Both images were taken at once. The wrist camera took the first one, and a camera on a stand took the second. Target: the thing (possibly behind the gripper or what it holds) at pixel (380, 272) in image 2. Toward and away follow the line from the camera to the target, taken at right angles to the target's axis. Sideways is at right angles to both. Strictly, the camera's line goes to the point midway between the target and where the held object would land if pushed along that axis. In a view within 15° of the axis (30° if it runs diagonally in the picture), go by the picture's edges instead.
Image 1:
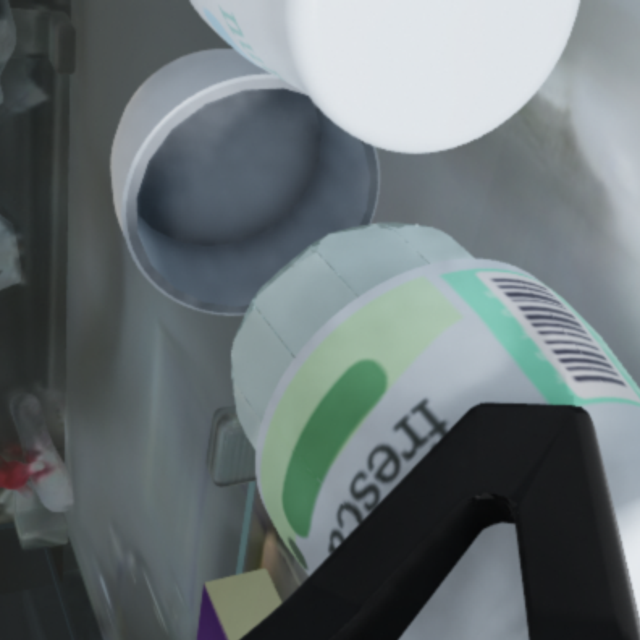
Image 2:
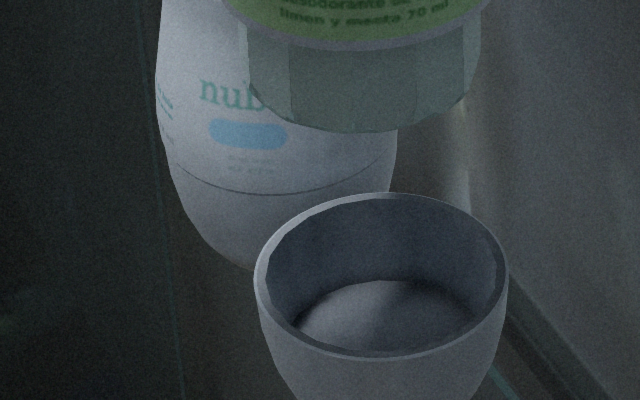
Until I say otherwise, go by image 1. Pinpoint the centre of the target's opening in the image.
(259, 203)
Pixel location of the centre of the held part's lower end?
(360, 344)
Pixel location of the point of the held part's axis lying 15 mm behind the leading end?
(403, 394)
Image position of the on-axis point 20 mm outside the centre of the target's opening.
(295, 254)
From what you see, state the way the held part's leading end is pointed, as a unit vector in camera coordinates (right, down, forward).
[-0.53, -0.55, 0.65]
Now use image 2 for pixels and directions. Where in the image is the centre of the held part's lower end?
(360, 67)
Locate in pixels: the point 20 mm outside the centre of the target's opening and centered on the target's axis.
(377, 198)
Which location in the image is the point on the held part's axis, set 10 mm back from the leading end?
(359, 24)
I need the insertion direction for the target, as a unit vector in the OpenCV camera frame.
[0.05, 0.77, 0.64]
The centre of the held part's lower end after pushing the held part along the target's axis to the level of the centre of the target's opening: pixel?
(370, 268)
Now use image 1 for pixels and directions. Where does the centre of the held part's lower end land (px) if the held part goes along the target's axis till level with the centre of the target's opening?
(253, 195)
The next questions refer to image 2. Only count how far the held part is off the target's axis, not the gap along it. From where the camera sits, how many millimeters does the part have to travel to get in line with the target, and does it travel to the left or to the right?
2.1 mm, to the right
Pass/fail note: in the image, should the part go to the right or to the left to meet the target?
To the right
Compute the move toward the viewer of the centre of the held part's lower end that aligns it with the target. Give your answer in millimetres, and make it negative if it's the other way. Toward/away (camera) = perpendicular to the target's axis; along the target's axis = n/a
1.2
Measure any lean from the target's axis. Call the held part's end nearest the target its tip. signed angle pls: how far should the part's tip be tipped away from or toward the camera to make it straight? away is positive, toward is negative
+3.5°
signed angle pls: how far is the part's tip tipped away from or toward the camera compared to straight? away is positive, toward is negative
-3.5°
